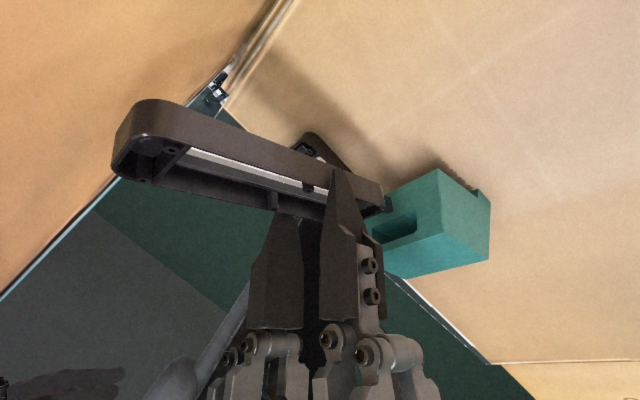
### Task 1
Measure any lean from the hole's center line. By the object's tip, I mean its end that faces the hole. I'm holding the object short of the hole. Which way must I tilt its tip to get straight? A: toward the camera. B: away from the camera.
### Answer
A
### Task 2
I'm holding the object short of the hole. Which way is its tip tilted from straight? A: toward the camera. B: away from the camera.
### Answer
B
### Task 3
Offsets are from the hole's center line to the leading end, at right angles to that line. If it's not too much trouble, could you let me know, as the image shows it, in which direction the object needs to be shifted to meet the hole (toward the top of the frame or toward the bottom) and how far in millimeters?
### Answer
Toward the bottom of the frame, 3.7 mm
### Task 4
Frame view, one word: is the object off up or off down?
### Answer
up
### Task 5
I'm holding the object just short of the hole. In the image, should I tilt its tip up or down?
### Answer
Down
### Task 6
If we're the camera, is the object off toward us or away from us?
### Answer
away from us
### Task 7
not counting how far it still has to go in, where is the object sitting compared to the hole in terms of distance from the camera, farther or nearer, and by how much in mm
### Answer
farther, 3.5 mm
